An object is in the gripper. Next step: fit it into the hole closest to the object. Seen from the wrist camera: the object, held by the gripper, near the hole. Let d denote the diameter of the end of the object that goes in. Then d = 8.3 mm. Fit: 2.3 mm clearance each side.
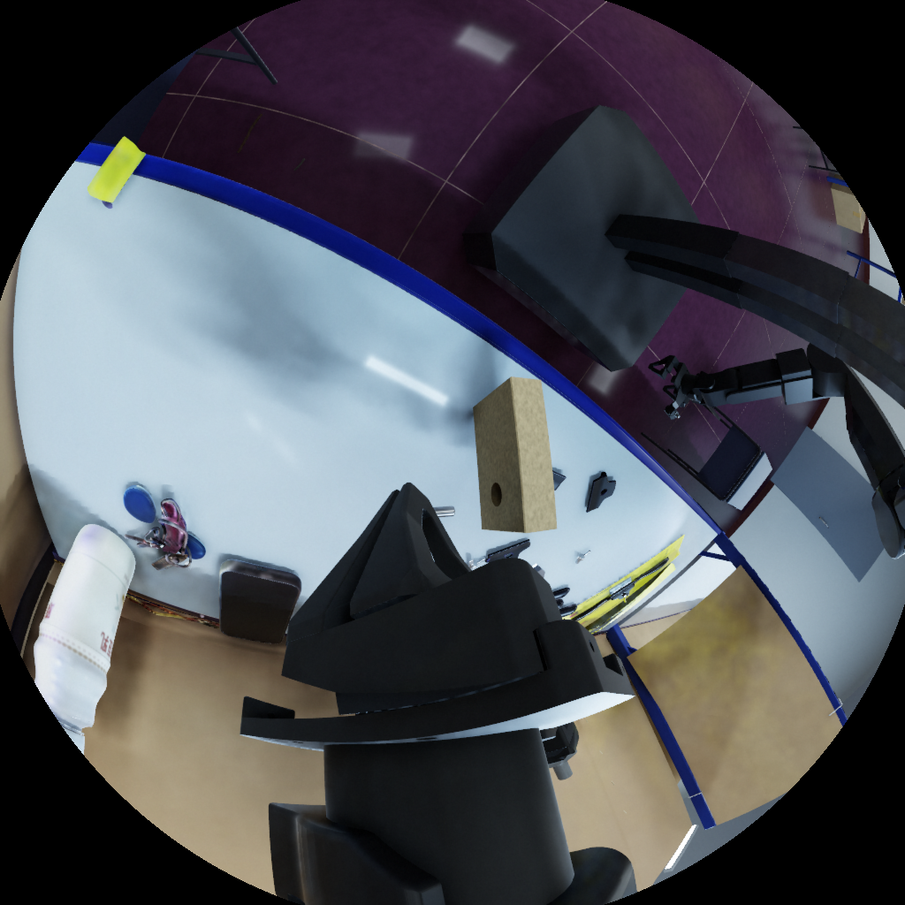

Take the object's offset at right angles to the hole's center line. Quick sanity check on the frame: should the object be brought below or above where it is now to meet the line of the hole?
Above
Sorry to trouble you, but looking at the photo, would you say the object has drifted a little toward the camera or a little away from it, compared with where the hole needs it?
toward
